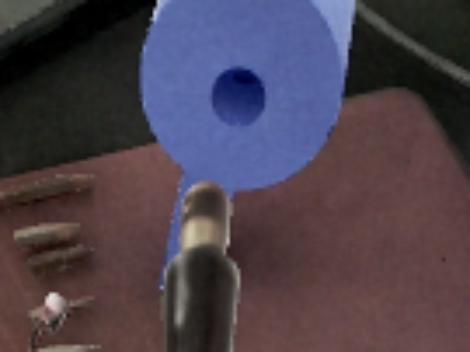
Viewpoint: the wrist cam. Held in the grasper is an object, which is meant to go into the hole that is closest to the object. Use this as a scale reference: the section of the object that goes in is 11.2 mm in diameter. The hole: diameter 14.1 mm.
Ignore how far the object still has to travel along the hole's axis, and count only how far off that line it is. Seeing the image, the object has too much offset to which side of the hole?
The left
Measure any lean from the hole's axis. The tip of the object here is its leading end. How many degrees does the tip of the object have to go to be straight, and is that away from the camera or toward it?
2°, toward the camera
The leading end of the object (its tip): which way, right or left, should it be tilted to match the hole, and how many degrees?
Right, 6°
